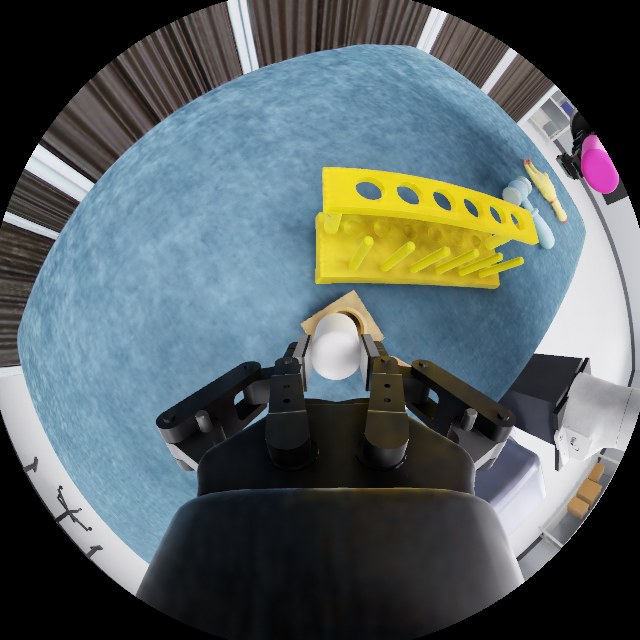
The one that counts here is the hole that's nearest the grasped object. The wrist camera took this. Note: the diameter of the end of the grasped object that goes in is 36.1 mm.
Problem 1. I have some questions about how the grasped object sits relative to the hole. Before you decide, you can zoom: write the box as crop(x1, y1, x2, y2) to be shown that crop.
crop(280, 300, 380, 400)
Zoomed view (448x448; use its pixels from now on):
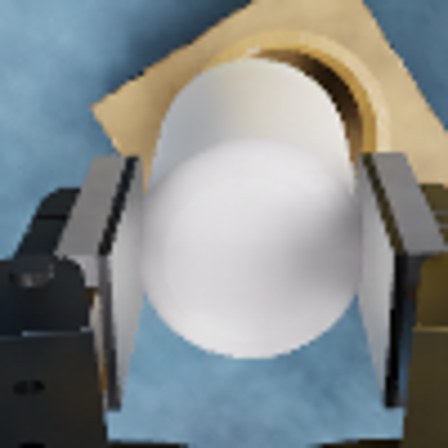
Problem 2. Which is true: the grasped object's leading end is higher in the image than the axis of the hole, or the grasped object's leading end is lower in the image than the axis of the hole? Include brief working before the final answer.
Leading end at (252,150), hole at (286,137)
Gap along the axis ≈ 4.2 mm
Pushed straight in, it lands at (249,150)
Its miss has a component of 13.1 px toward the bottom of the picture
Scale that way ≈ 5.08 px/mm
Offset = 13.1 / 5.08 = 2.6 mm
=> lower
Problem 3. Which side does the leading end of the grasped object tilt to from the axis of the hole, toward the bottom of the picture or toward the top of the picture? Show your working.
Leading end at (252,150)
50 mm back along its center line: (256,235)
If it were straight, that would be at (285,160)
The difference has a component of 75.7 px toward the bottom of the picture
At about 6.88 px/mm, that's 75.7 / 6.88 = 11.0 mm
Its rear end leans asin(11.0 / 50) = 13° that way, so its leading end points toward the top of the picture
=> up
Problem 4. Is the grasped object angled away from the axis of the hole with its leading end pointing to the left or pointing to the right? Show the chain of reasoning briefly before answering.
Leading end at (252,150)
50 mm back along its center line: (256,235)
If it were straight, that would be at (285,160)
The difference has a component of 27.6 px to the left
At about 6.86 px/mm, that's 27.6 / 6.86 = 4.0 mm
Its rear end leans asin(4.0 / 50) = 5° that way, so its leading end points to the right
=> right
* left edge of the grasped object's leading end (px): (158,149)
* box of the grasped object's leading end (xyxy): [158, 58, 344, 239]
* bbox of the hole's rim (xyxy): [194, 44, 377, 229]
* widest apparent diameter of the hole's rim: 187 px
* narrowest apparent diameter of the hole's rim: 182 px
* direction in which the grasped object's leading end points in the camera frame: [0.06, -0.19, 0.98]
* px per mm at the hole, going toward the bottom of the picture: 5.1
